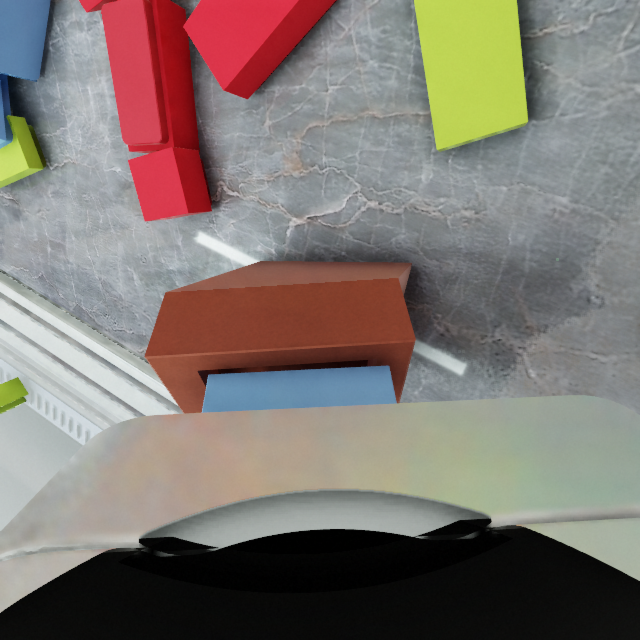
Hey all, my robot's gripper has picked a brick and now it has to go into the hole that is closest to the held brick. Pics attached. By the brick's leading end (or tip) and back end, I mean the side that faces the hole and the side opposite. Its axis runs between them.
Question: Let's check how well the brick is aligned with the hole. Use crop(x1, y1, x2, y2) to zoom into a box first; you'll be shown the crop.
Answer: crop(70, 230, 460, 620)
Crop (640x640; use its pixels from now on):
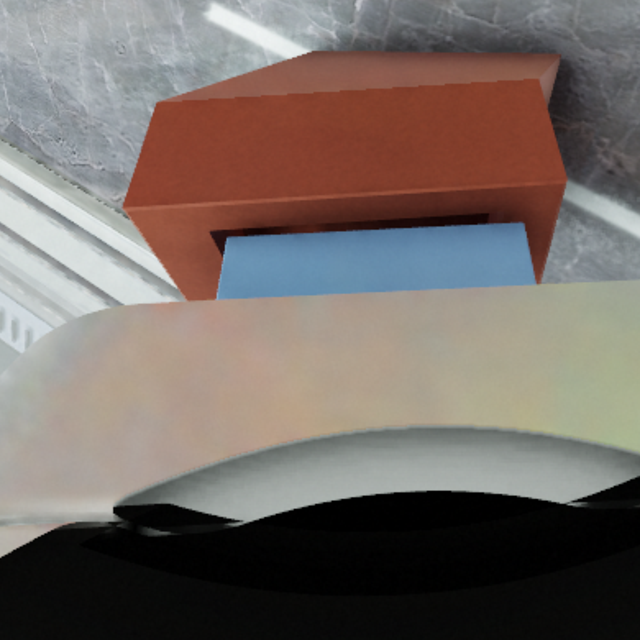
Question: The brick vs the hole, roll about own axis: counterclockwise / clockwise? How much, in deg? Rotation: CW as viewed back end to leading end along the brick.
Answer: 1.5° clockwise
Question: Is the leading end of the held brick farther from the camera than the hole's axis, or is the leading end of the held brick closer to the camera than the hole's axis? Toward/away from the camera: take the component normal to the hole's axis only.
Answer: Closer
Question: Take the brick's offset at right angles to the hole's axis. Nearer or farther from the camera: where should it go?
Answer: farther
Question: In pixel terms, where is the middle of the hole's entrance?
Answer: [363, 259]
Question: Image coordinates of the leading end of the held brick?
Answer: [379, 265]
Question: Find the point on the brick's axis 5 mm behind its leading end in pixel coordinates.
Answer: [380, 284]
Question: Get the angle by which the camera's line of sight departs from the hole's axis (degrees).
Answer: 59.2
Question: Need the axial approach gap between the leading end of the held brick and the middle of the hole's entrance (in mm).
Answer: 2.7
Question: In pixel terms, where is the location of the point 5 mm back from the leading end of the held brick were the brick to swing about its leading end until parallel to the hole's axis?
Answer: [380, 284]
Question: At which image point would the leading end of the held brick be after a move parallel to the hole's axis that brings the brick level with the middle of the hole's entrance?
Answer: [379, 255]
